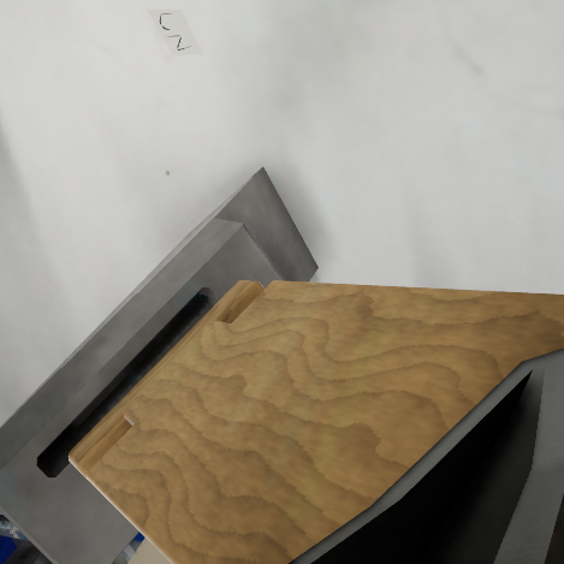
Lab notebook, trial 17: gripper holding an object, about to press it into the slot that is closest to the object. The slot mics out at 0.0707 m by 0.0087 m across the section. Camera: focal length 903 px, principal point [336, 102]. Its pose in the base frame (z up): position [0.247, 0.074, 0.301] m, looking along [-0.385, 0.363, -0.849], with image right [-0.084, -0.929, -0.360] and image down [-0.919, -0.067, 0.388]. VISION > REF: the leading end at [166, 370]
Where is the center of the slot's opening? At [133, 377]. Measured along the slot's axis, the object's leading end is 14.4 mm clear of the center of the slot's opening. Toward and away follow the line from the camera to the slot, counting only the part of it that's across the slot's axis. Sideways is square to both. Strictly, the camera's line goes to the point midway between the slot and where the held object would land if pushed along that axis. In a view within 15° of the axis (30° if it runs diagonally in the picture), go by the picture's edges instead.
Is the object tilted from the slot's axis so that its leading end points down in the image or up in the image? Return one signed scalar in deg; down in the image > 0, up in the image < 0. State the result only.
1

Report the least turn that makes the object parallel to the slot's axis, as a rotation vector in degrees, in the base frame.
[6, -3, -9]

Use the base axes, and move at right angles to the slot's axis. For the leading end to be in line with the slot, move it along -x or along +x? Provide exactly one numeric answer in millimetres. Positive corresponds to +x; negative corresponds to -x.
-2.7

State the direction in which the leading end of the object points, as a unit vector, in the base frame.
[-0.44, 0.73, -0.52]

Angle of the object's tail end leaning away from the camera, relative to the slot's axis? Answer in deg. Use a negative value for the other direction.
-11

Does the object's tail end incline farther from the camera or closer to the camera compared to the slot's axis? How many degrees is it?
Closer, 11°

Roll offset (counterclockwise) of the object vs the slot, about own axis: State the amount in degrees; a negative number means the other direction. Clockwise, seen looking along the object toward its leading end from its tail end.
0

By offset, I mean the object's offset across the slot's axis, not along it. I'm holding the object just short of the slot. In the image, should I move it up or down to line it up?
down

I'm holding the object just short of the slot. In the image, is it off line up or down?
up

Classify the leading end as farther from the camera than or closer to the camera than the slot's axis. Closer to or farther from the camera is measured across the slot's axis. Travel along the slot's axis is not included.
Farther

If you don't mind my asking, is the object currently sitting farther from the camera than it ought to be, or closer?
farther
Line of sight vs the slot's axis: 28°
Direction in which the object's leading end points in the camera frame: [-0.46, 0.15, 0.88]
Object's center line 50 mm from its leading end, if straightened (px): [254, 413]
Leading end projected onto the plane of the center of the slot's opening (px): [145, 360]
